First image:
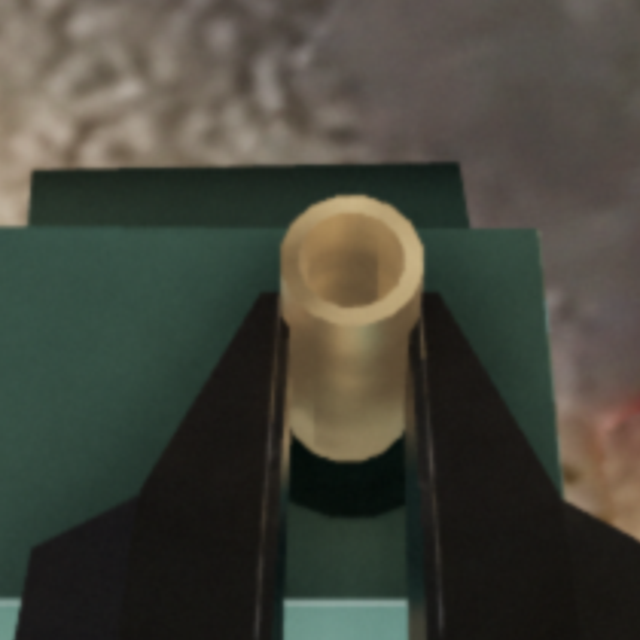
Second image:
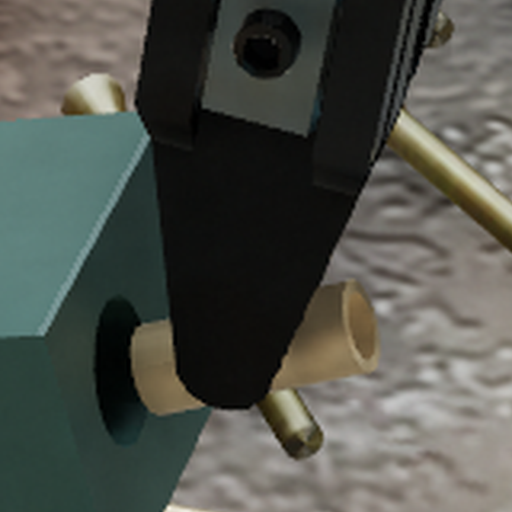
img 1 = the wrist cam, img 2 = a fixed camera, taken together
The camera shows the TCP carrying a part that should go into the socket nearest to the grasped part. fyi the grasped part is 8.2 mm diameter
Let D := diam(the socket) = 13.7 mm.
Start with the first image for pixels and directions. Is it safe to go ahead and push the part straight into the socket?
No. Swing the part's back end 9° to the far side, pivoting on its leading end. Then slide it straight in.
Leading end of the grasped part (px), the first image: (347, 401)
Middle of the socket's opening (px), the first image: (349, 424)
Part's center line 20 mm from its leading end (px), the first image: (351, 264)
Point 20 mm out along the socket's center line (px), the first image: (361, 249)
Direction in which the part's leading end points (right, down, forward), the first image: [0.00, 0.54, 0.84]
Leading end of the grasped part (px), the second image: (151, 369)
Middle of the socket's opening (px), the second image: (122, 371)
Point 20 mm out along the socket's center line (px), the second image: (332, 360)
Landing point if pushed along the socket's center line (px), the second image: (123, 371)
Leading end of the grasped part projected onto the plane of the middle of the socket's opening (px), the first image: (346, 422)
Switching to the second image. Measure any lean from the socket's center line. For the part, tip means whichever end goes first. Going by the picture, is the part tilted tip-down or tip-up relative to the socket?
tip-down
